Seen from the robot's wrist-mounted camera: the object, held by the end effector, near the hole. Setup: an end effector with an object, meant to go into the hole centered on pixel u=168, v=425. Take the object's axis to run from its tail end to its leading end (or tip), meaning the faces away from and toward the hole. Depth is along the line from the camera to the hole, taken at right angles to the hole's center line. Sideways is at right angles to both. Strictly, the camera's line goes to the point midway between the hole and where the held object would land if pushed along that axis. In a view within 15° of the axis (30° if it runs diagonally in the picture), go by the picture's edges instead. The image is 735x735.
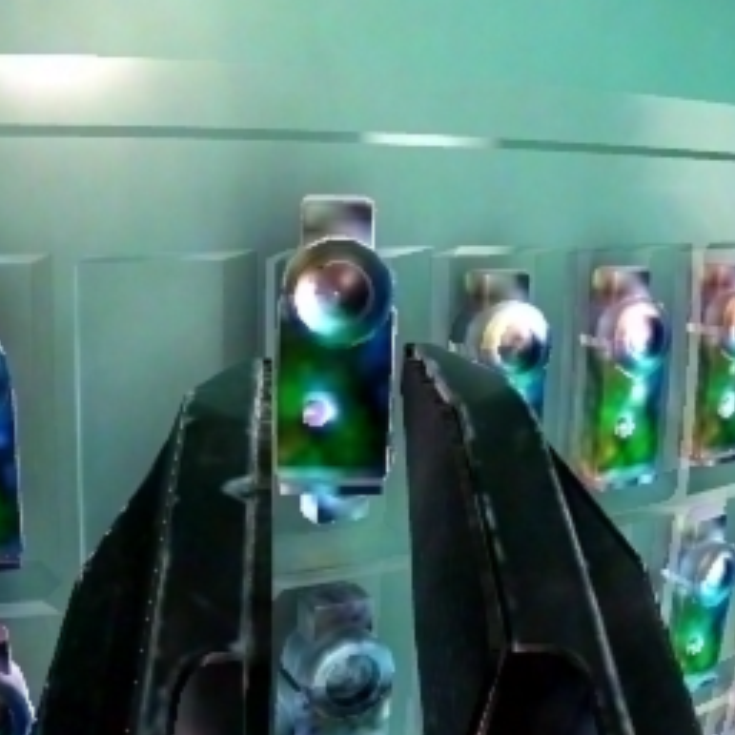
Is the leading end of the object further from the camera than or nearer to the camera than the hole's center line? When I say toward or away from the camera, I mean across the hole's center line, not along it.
Further
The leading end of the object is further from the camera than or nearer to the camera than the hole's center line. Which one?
Further
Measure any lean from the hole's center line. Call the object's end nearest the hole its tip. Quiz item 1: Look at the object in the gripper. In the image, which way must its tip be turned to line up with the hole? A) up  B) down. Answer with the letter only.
B
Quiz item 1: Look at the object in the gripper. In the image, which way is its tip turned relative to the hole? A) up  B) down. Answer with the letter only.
A
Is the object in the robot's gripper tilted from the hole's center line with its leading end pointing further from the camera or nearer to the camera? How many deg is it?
16 deg further
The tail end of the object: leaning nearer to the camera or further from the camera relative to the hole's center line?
Nearer
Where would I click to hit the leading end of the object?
(332, 337)
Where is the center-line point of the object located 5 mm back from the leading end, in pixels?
(335, 346)
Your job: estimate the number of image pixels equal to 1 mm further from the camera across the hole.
8.1
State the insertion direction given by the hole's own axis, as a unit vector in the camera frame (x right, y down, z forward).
[-0.29, -0.04, 0.96]
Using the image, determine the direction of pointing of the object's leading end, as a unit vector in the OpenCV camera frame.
[0.07, -0.12, 0.99]
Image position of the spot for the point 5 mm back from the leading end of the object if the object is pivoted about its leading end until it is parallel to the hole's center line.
(350, 343)
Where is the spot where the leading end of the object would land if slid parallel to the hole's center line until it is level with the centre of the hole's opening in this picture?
(316, 332)
